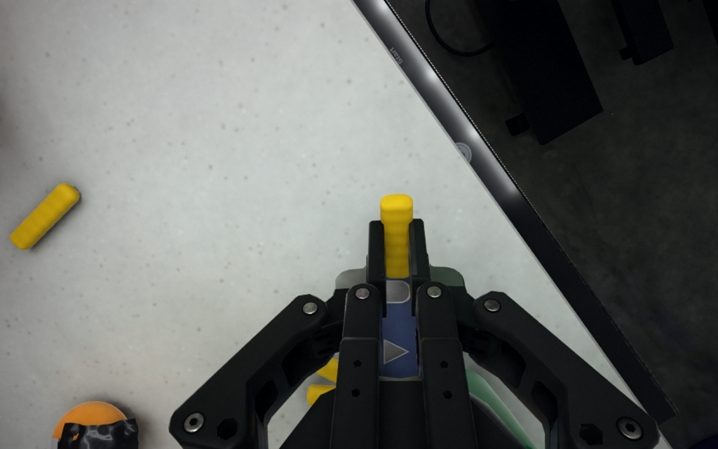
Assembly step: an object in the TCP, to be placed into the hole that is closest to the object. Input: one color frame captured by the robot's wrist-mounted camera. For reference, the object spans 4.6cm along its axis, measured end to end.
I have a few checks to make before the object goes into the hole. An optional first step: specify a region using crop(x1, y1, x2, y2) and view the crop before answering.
crop(340, 180, 480, 320)
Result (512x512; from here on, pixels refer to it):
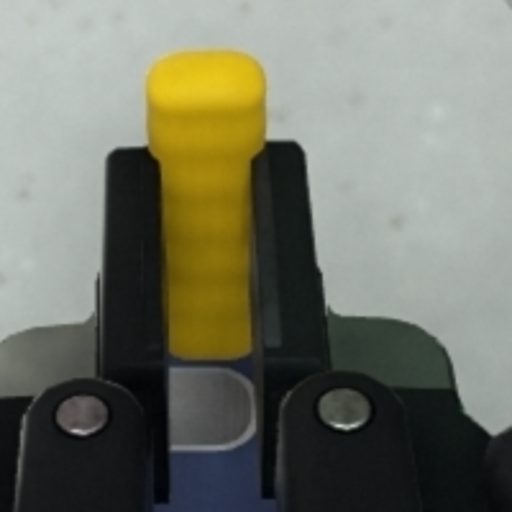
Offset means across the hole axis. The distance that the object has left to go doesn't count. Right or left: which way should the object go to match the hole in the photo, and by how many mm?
Left, 3 mm
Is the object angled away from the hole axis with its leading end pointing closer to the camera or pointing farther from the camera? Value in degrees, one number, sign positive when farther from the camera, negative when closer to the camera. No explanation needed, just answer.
+0.3
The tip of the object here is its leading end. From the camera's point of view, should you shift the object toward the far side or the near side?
The near side
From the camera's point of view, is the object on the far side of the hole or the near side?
The far side
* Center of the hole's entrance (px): (187, 407)
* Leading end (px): (209, 343)
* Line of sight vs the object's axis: 42.7°
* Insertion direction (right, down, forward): [0.05, 0.76, 0.65]
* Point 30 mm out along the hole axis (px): (186, 243)
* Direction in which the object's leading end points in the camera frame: [0.07, 0.76, 0.65]
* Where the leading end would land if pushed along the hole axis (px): (209, 395)
